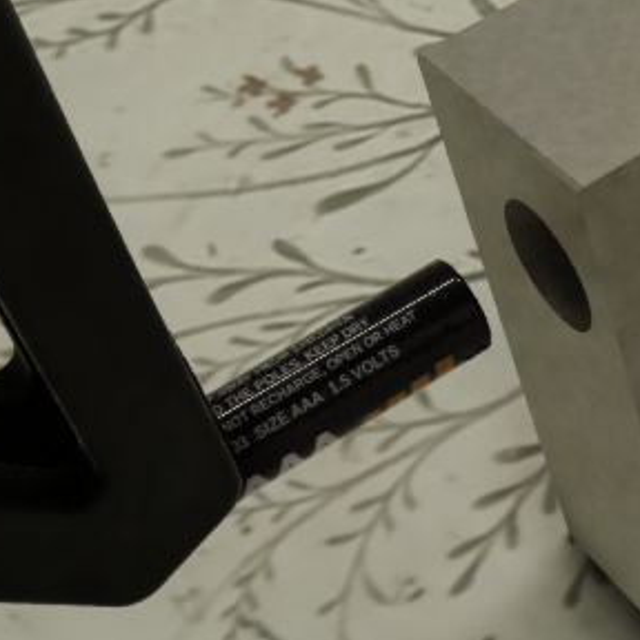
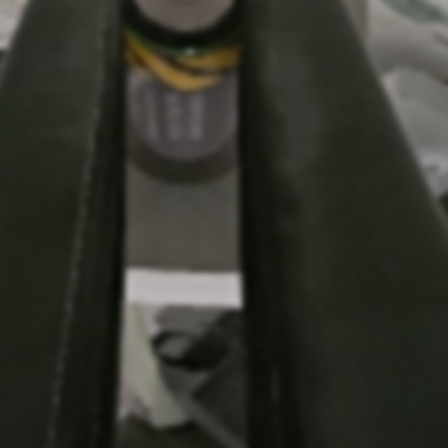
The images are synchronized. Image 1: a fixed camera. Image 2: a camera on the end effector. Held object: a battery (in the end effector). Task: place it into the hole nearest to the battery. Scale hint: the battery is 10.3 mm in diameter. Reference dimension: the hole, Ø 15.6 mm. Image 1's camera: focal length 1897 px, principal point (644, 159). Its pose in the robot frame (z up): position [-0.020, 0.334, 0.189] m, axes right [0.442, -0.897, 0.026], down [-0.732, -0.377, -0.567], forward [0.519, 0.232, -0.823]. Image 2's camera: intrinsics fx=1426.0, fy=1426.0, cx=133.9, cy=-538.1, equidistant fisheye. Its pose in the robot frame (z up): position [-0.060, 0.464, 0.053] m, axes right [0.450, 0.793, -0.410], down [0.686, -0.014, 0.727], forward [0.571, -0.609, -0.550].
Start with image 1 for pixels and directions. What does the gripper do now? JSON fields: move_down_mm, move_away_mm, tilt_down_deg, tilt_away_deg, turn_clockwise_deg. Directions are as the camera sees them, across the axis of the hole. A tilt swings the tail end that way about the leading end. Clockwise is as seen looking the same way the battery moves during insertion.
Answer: {"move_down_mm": 1.1, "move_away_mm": 1.1, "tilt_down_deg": 0, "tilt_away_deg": 0, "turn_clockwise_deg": 0}
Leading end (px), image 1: (468, 299)
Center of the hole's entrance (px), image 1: (547, 265)
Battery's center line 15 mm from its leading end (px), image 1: (337, 378)
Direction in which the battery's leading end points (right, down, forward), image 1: [0.80, -0.48, 0.35]
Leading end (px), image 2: (184, 111)
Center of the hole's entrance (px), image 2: (186, 114)
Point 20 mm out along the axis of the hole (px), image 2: (186, 70)
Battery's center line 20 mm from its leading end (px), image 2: (184, 61)
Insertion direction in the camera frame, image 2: [0.03, 0.61, 0.79]
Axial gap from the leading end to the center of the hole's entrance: 9.1 mm
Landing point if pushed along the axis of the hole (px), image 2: (184, 128)
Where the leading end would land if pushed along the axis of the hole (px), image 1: (544, 254)
